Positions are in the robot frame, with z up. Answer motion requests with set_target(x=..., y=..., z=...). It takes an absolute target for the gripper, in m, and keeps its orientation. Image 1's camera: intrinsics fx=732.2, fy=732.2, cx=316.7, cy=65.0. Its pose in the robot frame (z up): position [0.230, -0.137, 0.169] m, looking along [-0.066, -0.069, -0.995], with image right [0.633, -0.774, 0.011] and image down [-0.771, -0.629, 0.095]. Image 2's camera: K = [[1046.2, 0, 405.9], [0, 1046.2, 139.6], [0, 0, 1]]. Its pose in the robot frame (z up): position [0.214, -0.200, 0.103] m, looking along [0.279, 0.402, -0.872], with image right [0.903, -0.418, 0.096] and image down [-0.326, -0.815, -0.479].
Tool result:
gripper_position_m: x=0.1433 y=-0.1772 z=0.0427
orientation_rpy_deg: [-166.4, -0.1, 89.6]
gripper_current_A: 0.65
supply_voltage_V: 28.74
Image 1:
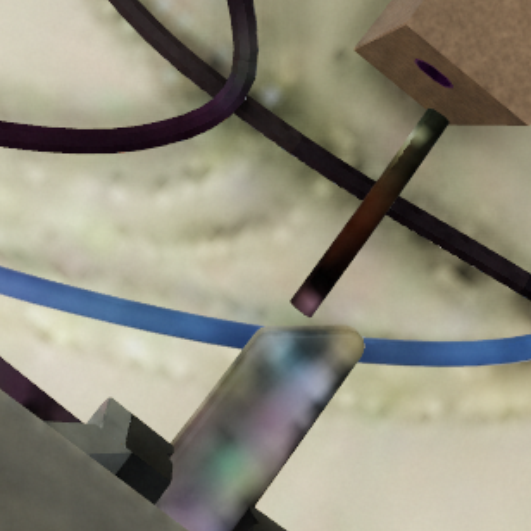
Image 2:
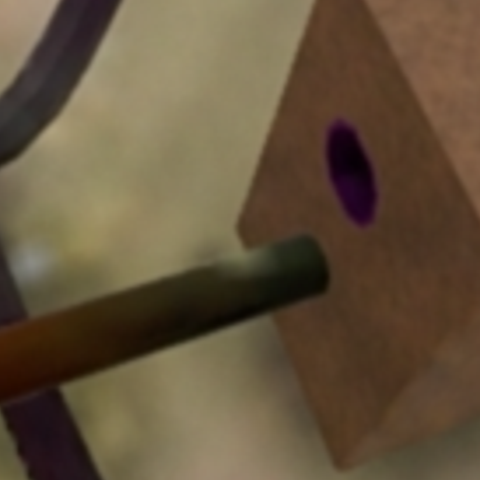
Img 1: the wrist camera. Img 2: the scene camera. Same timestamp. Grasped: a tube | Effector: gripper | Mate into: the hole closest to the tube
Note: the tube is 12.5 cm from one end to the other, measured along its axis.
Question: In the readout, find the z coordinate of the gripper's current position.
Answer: 0.0427 m
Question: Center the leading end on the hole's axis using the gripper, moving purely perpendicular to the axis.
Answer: set_target(x=0.1436, y=-0.1710, z=0.0440)
